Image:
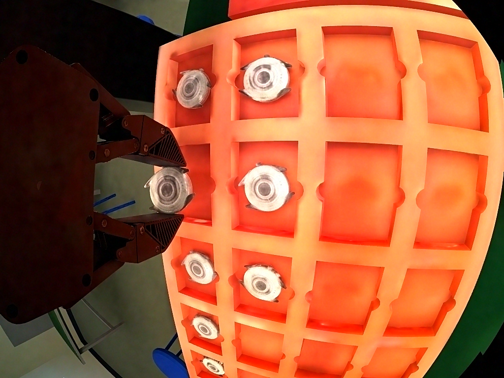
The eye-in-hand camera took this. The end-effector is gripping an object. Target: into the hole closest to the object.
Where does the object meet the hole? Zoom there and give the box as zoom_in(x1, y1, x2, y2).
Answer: zoom_in(120, 100, 270, 250)
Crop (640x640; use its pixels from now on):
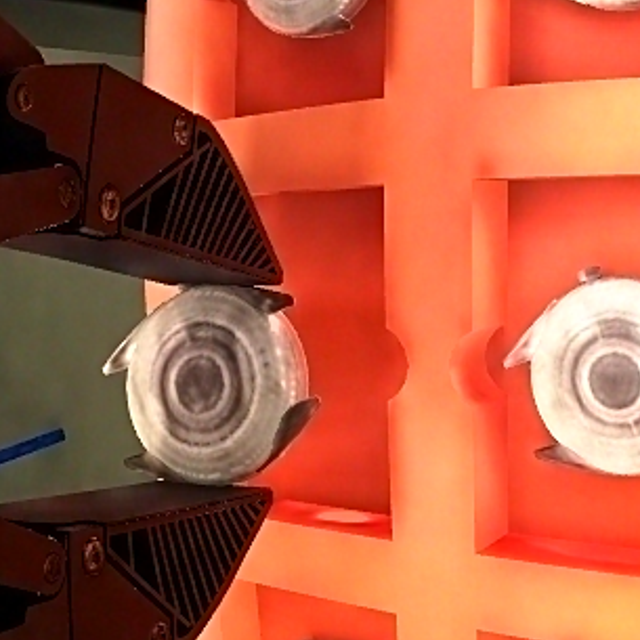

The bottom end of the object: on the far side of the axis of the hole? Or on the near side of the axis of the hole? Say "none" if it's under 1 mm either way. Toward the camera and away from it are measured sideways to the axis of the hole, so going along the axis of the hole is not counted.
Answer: Near side

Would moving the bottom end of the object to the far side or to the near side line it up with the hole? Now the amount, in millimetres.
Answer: 6 mm to the far side

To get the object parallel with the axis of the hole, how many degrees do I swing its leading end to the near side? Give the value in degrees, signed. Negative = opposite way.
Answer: +16.8

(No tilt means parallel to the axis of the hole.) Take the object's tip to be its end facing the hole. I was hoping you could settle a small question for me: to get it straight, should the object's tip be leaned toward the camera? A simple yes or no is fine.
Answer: Yes

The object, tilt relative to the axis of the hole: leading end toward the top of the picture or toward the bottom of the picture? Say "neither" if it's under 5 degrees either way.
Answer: Down

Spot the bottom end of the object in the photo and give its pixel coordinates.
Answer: [223, 385]

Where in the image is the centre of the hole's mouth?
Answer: [285, 362]

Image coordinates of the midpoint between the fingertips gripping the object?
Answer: [223, 385]

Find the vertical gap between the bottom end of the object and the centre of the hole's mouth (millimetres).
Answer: 28

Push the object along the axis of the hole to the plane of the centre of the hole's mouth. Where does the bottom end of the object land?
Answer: [305, 365]
